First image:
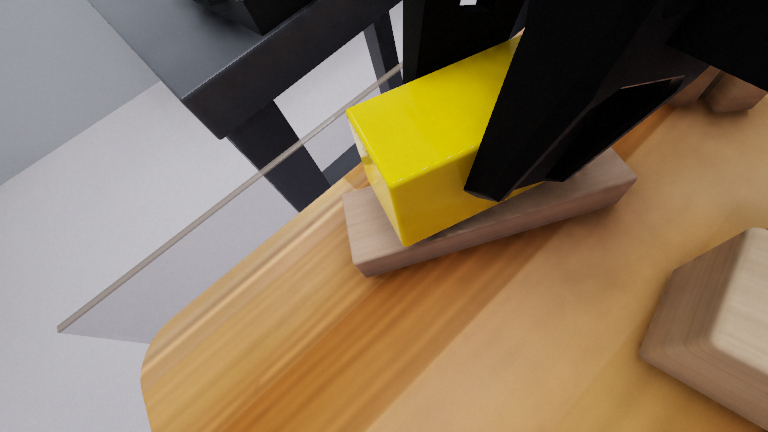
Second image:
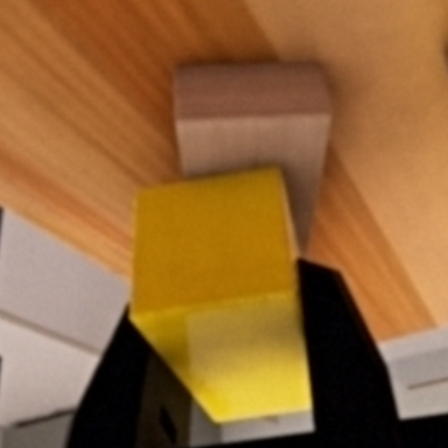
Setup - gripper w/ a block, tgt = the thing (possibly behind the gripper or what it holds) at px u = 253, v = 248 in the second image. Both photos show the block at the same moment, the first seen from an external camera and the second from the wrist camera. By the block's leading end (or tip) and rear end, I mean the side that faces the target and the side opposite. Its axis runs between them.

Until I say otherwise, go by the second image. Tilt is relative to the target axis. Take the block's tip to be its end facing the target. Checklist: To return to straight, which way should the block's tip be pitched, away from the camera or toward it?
The tip should be pitched 4° toward the camera.

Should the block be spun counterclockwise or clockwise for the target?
Clockwise

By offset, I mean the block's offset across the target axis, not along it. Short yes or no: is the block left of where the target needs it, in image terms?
Yes

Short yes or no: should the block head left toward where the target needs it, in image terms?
No
